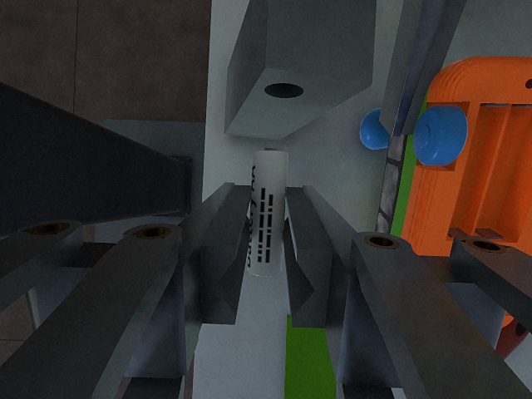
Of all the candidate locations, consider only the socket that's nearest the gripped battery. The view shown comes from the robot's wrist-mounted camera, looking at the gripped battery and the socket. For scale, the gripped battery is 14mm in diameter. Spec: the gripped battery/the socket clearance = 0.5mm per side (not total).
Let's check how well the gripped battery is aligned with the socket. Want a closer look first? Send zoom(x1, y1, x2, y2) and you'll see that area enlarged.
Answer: zoom(150, 50, 390, 290)
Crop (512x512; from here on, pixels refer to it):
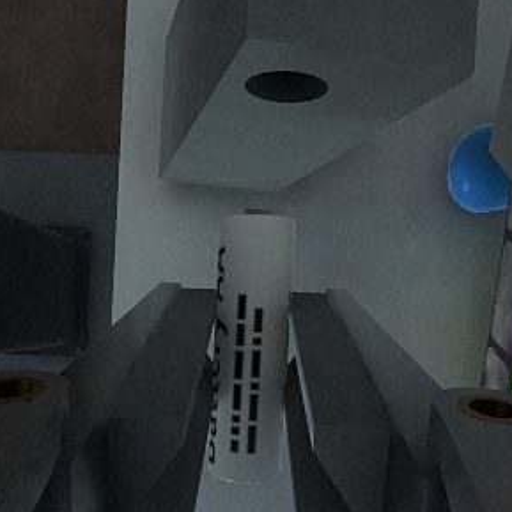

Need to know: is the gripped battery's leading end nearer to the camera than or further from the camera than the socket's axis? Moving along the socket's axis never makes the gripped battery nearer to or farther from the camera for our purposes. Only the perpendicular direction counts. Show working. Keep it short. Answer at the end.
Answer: Leading end at (258,209), socket at (286,87)
Gap along the axis ≈ 21.7 mm
Pushed straight in, it lands at (264,93)
Its miss has a component of 6.1 px further from the camera
Scale that way ≈ 2.05 px/mm
Offset = 6.1 / 2.05 = 3.0 mm
Answer: further

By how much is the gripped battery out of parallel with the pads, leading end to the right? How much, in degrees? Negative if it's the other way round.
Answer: 1

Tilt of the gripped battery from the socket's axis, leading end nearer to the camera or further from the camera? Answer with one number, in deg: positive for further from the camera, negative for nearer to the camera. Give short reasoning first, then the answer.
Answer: If it were straight, the gripped battery would be seen about 80° from end-on
It's seen about 86° from end-on
Its back end leans 86 - 80 = 6° further from the camera, so its leading end points nearer to the camera
Answer: -6

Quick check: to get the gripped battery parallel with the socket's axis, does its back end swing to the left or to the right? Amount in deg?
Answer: 0°

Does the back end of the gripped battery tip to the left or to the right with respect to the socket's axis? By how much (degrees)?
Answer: 0°
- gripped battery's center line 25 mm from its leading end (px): (251,343)
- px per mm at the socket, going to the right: 5.6
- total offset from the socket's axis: 4.9 mm
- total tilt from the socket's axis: 6°
